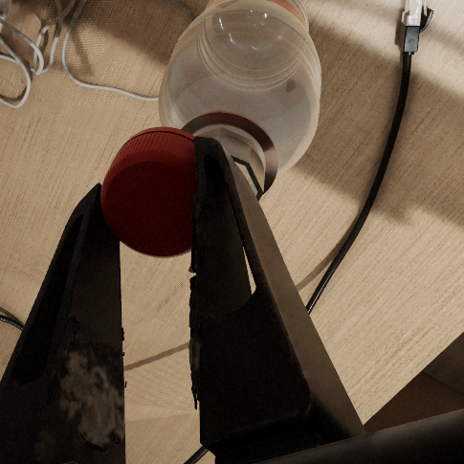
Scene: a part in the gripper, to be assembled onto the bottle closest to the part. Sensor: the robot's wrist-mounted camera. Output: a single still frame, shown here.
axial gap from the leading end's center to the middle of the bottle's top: 4.4 mm
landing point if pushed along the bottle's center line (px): [169, 169]
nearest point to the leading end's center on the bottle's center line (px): [215, 197]

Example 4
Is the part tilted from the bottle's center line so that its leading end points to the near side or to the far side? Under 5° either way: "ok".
far side

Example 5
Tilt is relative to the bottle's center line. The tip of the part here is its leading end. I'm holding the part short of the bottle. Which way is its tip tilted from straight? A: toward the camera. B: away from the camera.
B

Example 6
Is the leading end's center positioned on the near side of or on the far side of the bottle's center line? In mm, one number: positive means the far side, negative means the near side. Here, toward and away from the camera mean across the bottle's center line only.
-0.8
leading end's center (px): [166, 177]
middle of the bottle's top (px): [217, 188]
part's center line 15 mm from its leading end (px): [156, 205]
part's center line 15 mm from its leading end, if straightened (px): [153, 210]

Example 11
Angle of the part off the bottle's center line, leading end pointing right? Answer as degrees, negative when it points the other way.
-2
